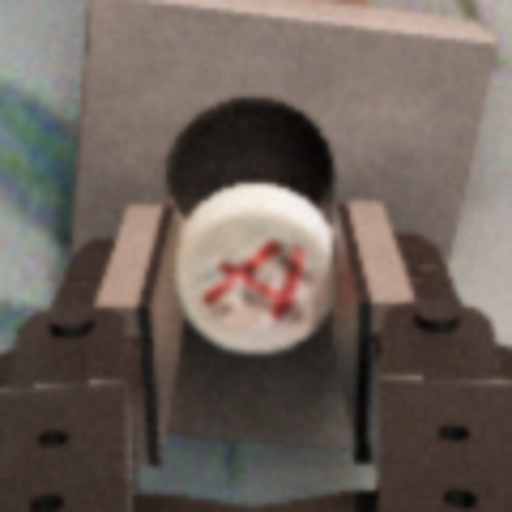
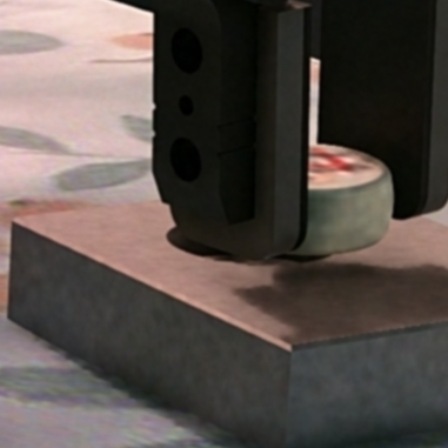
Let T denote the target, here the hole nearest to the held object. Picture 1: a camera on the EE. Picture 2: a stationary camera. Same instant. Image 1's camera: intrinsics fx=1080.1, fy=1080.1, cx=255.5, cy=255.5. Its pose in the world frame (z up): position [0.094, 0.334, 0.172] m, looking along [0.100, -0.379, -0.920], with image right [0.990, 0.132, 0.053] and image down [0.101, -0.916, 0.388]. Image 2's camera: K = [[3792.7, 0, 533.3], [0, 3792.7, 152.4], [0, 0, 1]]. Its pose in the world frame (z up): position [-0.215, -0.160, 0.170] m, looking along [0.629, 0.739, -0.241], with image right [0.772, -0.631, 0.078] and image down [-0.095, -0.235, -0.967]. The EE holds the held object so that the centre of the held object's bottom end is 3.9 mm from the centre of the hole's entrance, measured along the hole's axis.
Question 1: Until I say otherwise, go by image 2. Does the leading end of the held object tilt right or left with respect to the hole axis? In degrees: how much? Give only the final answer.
right, 1°
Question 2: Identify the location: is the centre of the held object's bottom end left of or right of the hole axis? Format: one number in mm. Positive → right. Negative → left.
8
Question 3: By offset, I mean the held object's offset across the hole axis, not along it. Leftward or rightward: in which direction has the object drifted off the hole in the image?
Rightward
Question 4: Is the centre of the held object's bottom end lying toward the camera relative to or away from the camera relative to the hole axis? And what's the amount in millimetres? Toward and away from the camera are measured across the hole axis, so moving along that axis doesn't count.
toward, 7 mm
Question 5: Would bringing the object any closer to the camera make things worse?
Yes
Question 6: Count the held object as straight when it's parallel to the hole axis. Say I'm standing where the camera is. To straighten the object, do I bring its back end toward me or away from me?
Away
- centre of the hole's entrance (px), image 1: (250, 181)
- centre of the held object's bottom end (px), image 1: (256, 255)
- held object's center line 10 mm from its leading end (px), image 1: (255, 284)
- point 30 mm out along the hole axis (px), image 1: (261, 258)
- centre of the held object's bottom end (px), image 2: (307, 231)
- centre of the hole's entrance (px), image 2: (253, 240)
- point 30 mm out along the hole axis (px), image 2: (265, 44)
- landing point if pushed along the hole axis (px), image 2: (305, 256)
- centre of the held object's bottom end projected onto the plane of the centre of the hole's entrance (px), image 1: (254, 245)
